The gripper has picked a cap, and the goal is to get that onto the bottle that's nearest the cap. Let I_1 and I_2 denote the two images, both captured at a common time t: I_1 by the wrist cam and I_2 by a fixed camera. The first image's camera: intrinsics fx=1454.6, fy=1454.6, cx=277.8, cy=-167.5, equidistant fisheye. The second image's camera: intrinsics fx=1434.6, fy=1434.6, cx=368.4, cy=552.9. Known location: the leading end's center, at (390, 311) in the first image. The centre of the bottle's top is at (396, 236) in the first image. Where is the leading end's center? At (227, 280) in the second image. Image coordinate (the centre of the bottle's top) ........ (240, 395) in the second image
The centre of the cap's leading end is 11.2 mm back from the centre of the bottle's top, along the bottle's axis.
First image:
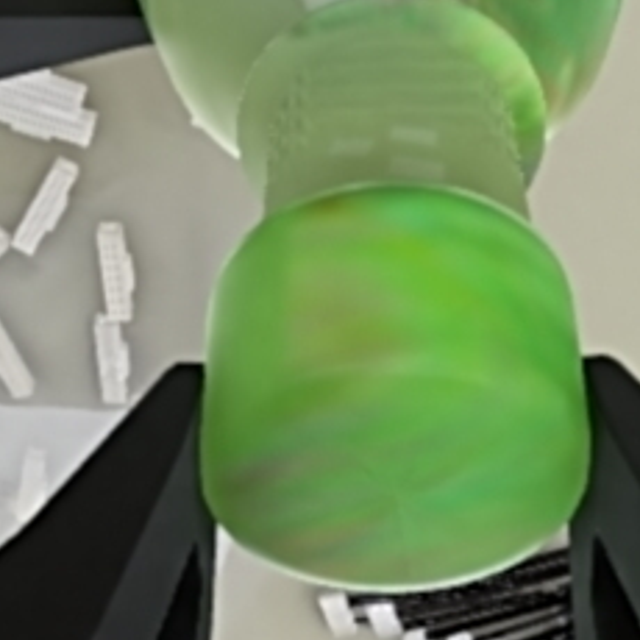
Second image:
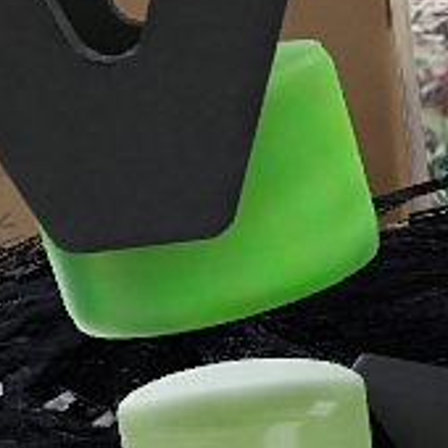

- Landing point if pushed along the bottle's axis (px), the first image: (389, 234)
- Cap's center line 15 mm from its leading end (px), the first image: (394, 451)
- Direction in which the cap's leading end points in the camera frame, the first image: [0.04, -0.46, 0.89]
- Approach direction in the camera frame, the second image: [0.10, 0.91, 0.41]
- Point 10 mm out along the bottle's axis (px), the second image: (226, 294)
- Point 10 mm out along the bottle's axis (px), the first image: (398, 304)

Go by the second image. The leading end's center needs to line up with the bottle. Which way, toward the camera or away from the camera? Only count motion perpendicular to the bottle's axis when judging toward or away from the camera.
Toward
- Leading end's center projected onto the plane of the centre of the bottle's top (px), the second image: (242, 393)
